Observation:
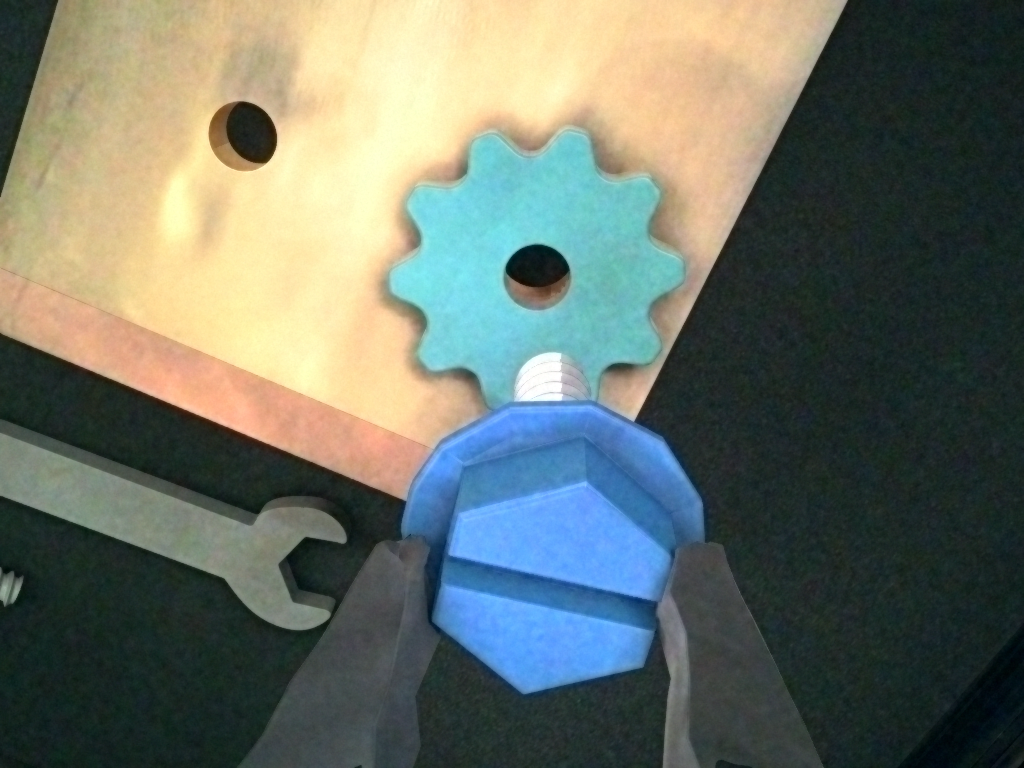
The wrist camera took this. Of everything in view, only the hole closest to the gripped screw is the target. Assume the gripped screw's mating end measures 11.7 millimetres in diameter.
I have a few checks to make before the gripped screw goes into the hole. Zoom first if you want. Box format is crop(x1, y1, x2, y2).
crop(370, 210, 750, 590)
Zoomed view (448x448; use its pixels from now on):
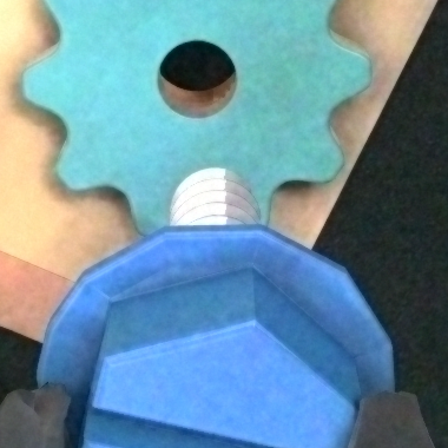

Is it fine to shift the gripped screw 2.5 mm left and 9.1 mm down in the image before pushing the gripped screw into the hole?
Not yet. That move goes the wrong way. Tilt the gripped screw's tail end 4° up in the image, pivoting on its leading end. Move the gripped screw 2.5 mm left and 9.1 mm up in the image. Then guide it straight in.

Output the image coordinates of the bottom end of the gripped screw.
(212, 203)

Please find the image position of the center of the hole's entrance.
(197, 80)

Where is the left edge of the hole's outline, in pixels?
(157, 79)

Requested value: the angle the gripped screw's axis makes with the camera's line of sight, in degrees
22

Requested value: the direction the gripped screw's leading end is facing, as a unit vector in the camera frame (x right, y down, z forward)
[0.03, -0.38, 0.92]

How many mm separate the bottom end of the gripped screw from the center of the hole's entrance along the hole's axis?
Hard to tell from nearly end-on: about 26 to 48 mm. A side view would settle it.

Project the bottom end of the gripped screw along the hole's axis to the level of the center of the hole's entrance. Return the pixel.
(212, 137)

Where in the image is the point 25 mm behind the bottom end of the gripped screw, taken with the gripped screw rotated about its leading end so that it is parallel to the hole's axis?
(212, 271)
